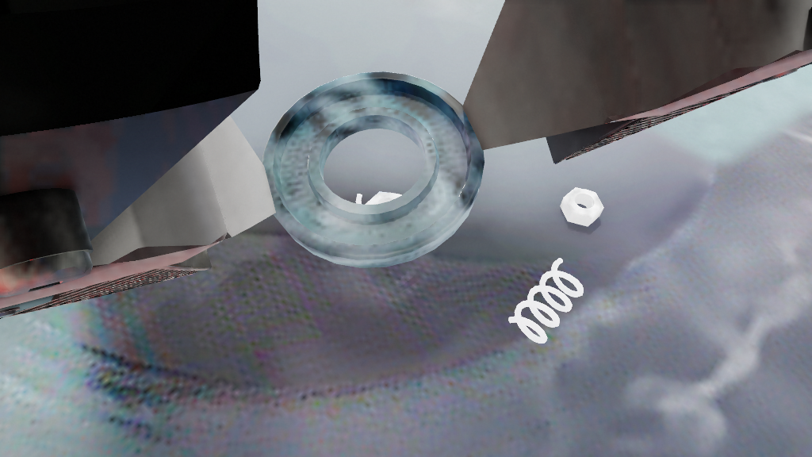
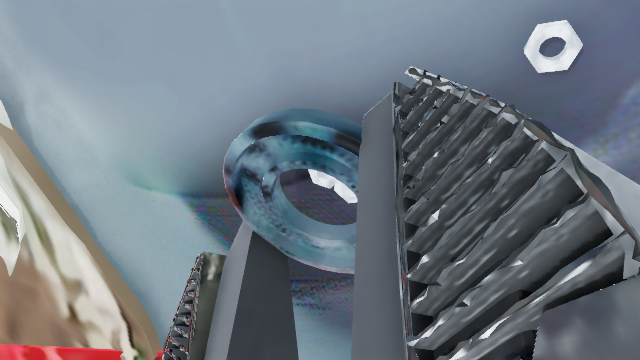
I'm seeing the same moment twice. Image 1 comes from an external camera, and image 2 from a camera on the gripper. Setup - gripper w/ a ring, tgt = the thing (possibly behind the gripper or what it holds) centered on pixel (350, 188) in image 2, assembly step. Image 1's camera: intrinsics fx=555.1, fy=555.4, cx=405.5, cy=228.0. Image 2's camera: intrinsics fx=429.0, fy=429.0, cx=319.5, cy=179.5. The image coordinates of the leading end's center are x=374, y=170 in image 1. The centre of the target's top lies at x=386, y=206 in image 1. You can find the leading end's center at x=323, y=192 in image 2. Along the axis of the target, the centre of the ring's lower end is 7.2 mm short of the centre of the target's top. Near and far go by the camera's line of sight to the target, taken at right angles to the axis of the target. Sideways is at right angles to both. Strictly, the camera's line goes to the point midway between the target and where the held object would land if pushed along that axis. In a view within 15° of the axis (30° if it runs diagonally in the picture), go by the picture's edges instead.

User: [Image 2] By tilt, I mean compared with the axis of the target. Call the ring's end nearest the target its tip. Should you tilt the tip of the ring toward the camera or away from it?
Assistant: away
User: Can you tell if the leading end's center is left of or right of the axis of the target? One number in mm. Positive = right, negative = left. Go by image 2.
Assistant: -5.2
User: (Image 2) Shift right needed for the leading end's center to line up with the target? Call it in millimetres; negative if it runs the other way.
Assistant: +5.2
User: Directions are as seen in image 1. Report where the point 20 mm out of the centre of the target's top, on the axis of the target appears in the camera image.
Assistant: x=387, y=142
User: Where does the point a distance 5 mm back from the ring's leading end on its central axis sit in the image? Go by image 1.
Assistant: x=371, y=157
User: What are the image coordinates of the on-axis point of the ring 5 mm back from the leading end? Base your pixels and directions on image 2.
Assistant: x=316, y=206
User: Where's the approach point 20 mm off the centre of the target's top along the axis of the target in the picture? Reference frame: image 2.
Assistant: x=323, y=235
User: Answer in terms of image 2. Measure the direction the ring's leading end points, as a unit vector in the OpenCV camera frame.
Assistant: [0.34, -0.66, 0.67]
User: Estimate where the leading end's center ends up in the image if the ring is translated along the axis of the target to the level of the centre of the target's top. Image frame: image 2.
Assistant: x=333, y=177
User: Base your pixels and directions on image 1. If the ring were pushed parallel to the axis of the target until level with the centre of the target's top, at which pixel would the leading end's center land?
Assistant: x=374, y=191
